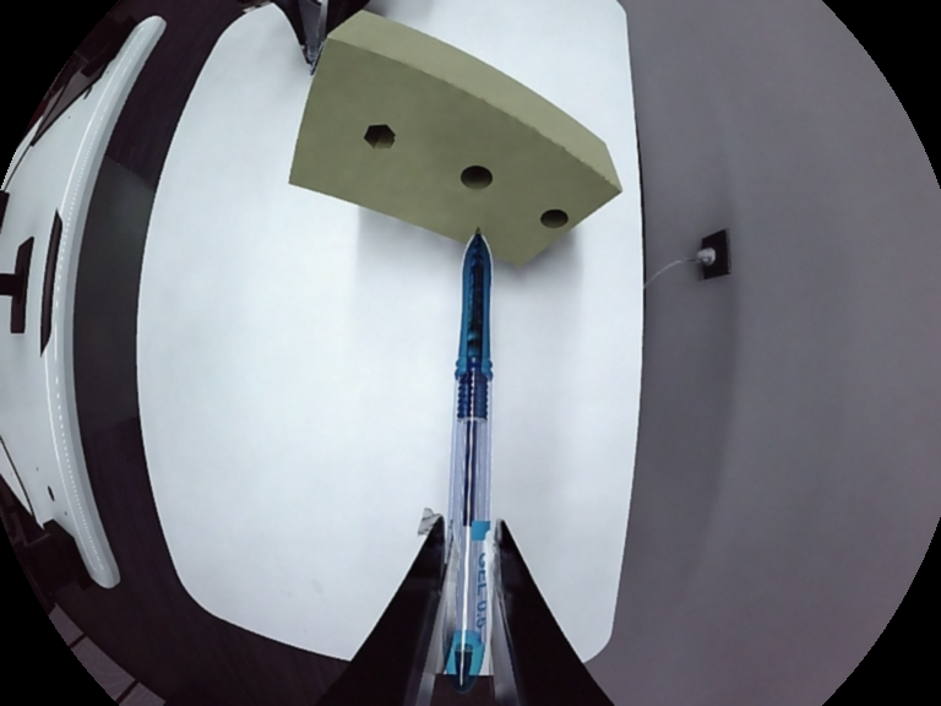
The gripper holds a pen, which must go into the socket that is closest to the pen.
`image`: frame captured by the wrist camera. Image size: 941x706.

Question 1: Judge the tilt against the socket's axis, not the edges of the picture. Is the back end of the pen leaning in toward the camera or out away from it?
toward

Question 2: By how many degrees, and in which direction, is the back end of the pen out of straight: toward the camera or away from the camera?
4°, toward the camera

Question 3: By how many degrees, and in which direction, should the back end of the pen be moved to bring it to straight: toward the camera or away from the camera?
4°, away from the camera

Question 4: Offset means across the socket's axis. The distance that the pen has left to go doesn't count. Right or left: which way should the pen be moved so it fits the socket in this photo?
left

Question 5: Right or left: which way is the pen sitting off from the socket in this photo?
right

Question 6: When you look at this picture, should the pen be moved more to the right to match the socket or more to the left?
left
